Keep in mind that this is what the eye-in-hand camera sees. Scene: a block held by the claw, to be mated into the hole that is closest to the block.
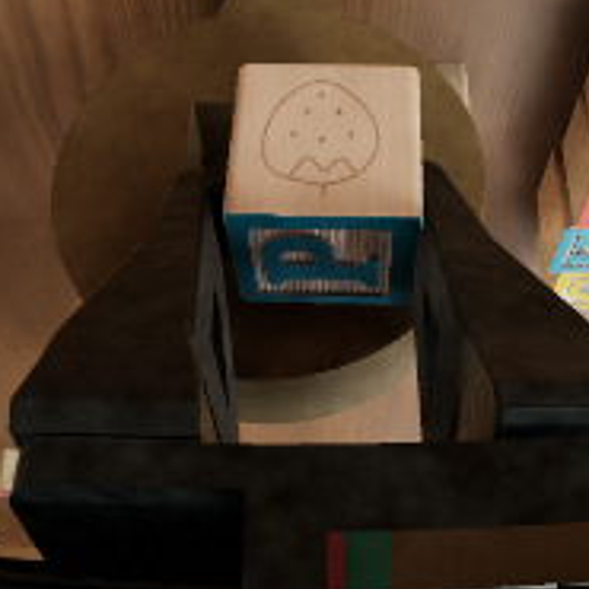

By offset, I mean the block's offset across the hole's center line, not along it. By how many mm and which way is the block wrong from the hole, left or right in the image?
11.0 mm right
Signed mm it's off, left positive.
-11.0 mm
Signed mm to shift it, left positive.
11.0 mm
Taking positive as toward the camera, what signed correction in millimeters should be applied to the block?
-19.8 mm
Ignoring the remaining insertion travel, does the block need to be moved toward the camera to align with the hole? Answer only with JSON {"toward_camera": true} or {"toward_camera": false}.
{"toward_camera": false}
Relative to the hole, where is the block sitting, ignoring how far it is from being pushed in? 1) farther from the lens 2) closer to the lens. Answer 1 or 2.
2
